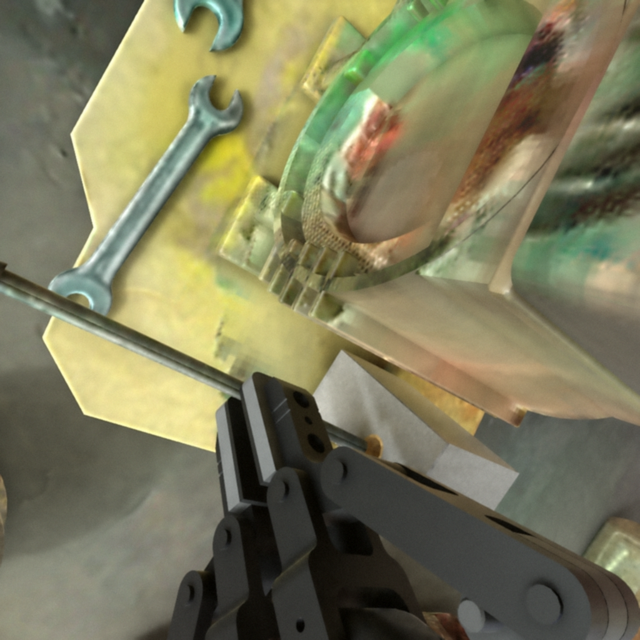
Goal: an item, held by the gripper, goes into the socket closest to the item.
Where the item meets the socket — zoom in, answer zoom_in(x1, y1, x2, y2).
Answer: zoom_in(310, 390, 410, 490)
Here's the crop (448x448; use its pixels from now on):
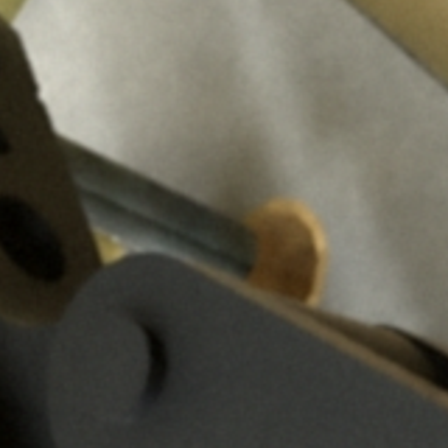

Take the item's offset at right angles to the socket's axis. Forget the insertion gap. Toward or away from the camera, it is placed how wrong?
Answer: Too far away from the camera

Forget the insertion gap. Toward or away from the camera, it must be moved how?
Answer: Toward the camera

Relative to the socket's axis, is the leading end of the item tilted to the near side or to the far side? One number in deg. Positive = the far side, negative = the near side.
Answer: 0

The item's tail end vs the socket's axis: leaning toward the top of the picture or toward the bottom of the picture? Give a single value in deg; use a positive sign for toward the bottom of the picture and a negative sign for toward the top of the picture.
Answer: -4
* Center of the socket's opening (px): [272, 271]
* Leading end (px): [234, 255]
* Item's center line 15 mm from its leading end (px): [113, 199]
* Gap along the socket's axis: 0.2 mm
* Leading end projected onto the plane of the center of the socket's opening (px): [236, 255]
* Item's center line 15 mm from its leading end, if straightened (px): [110, 210]
